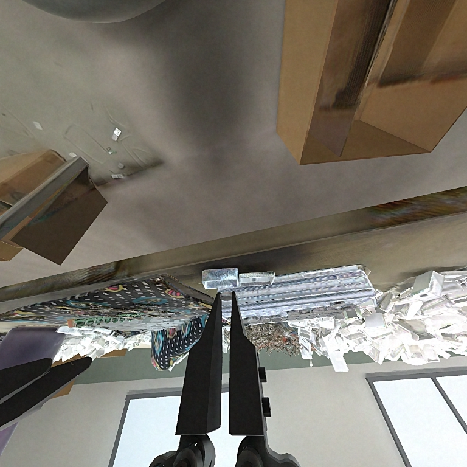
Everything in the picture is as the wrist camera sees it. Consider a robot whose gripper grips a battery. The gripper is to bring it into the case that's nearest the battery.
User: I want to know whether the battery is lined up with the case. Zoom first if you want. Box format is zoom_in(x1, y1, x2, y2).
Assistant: zoom_in(170, 220, 270, 320)
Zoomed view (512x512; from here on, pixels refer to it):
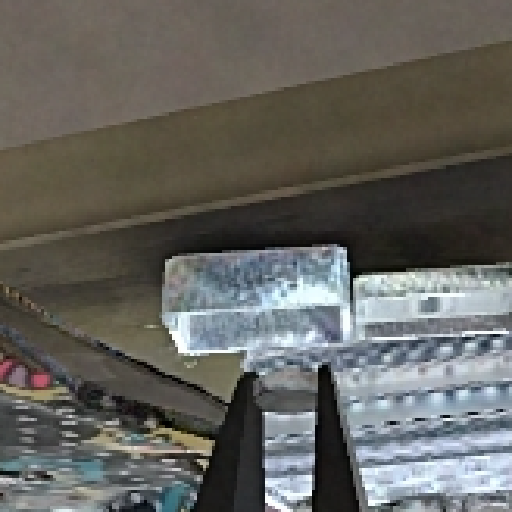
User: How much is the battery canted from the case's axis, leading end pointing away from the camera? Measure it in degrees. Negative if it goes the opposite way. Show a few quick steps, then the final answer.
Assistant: Leading end at (292, 379)
10 mm back along its center line: (294, 457)
If it were straight, that would be at (294, 457)
The difference has a component of 0.5 px toward the camera
At about 1.7 px/mm, that's 0.5 / 1.7 = 0.3 mm
Its back end leans asin(0.3 / 10) = 2° that way, so its leading end points away from the camera
Final answer: 2
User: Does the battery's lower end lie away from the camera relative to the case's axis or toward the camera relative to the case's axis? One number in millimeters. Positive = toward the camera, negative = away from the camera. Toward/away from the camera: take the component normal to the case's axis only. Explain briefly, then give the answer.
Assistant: Leading end at (292, 379), case at (261, 329)
Gap along the axis ≈ 8.7 mm
Pushed straight in, it lands at (290, 318)
Its miss has a component of 10.1 px toward the camera
Scale that way ≈ 2.42 px/mm
Offset = 10.1 / 2.42 = 4.2 mm
Final answer: 4.2
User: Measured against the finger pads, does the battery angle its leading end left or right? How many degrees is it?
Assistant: Can't tell exactly from this view: somewhere between 14° left and 20° right. I'd look again from closer, or from another side.
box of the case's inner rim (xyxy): [170, 304, 343, 351]
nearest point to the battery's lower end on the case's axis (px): (261, 389)
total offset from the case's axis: 6.0 mm
